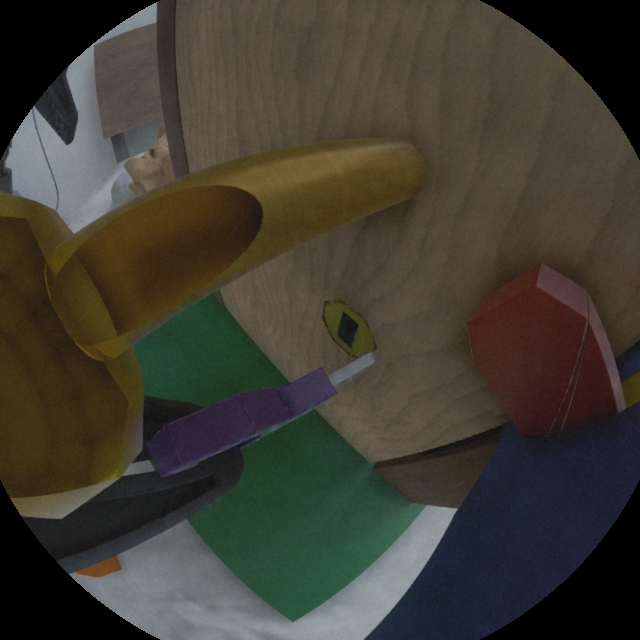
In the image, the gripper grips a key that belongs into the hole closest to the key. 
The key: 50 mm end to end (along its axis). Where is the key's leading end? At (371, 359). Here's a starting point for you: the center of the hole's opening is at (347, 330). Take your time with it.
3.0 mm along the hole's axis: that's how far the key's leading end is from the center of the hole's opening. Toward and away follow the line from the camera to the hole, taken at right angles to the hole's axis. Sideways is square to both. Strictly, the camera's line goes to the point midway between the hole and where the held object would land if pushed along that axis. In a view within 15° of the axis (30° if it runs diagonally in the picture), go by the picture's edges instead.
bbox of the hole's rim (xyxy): [338, 313, 358, 345]
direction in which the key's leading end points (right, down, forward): [0.82, -0.34, 0.46]
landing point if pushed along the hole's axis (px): (378, 352)
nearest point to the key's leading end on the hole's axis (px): (339, 336)
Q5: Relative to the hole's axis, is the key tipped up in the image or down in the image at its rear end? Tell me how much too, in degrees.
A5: up, 11°
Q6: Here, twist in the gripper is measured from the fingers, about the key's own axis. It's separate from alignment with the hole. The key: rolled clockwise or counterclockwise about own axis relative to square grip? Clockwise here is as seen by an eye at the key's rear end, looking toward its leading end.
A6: clockwise
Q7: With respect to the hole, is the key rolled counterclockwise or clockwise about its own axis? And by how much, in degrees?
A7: clockwise, 8°
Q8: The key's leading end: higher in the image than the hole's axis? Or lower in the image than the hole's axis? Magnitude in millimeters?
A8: lower, 9.7 mm
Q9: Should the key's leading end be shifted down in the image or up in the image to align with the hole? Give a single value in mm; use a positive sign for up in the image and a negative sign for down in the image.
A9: 9.7
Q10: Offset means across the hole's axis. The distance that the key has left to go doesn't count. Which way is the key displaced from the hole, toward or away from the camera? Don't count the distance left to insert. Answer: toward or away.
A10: toward
